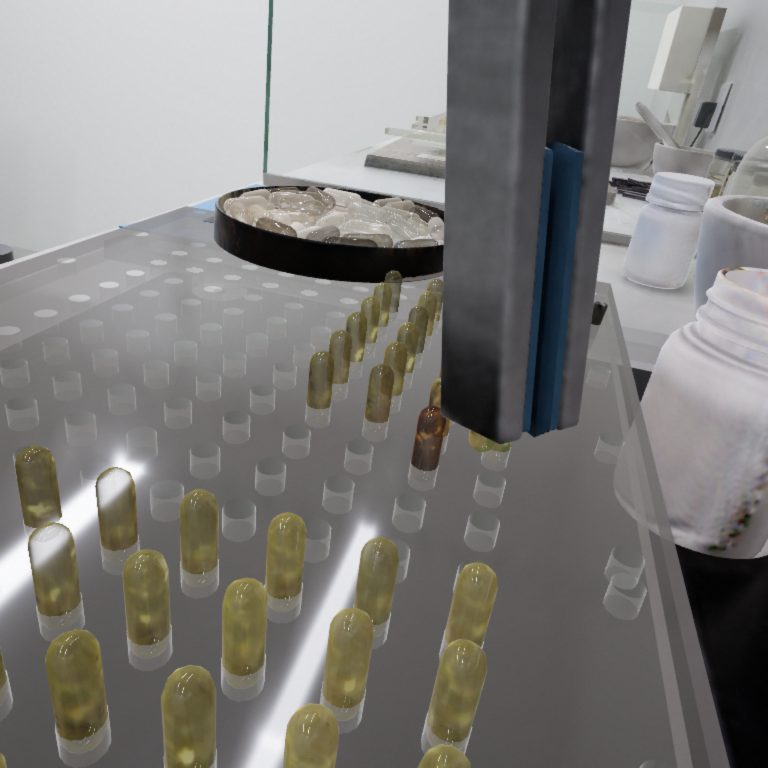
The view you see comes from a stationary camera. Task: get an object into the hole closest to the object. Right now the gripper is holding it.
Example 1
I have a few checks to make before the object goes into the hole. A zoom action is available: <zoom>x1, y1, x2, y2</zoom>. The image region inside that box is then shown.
<zoom>420, 410, 530, 520</zoom>
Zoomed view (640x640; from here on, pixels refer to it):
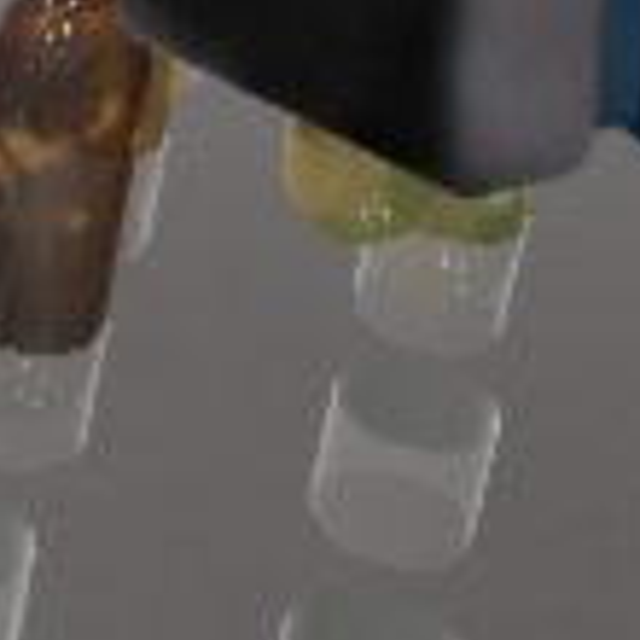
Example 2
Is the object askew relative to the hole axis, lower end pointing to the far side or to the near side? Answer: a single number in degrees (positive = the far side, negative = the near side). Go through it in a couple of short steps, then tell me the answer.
If it were straight, the object would be seen about 59° from end-on
It's seen about 59° from end-on
Its upper end leans 59 - 59 = 0°
Final answer: 0
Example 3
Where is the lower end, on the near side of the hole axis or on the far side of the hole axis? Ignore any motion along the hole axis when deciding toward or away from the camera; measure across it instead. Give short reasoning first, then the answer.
Lower end at [348, 233], hole at [417, 402]
Gap along the axis ≈ 4.7 mm
Pushed straight in, it lands at [326, 333]
Its miss has a component of 44.3 px to the far side
Scale that way ≈ 14.05 px/mm
Offset = 44.3 / 14.05 = 3.2 mm
Final answer: Far side
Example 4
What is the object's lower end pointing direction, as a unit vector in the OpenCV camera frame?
[-0.12, 0.89, 0.45]
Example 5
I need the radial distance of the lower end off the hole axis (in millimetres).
5.1
